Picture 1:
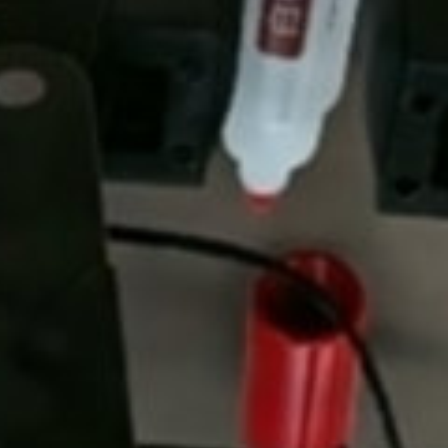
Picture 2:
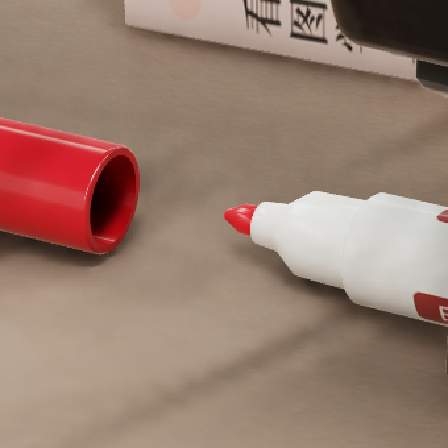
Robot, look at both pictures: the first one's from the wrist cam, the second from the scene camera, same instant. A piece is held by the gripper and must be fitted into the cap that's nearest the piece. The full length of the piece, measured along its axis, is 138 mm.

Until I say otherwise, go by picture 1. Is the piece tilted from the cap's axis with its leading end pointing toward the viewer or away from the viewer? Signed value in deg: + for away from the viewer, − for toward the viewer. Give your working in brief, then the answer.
If it were straight, the piece would be seen about 43° from end-on
It's seen about 41° from end-on
Its rear end leans 43 - 41 = 2° toward the viewer, so its leading end points away from the viewer
=> 2
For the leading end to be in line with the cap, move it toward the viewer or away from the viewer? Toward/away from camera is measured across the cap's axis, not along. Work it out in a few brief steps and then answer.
Picture 1: leading end at [259, 205], cap at [308, 295]
Picture 2: leading end at [227, 214], cap at [113, 200]
Let g be the gap along the axis, d the offset away from picture 1's camera, and s the offset to the right in picture 1
s ≈ -8.0 mm
In picture 1 it looks 11.2 mm out along the axis: 0.64 g + 0.77 d + 0.02 s = 11.2
In picture 2 it looks -1.8 mm across the axis (down is positive): 0.88 d + 0.48 s = -1.8
Solving: g = 15.0 mm, d = 2.3 mm
=> Toward
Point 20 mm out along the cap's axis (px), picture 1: [317, 195]
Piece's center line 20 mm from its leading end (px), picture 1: [275, 102]
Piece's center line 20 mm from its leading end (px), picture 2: [344, 242]
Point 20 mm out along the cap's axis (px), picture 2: [231, 228]
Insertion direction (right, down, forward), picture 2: [-0.86, -0.21, 0.47]
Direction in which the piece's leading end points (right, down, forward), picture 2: [-0.82, -0.21, 0.53]
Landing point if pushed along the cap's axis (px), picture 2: [139, 194]
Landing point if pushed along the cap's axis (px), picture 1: [254, 279]
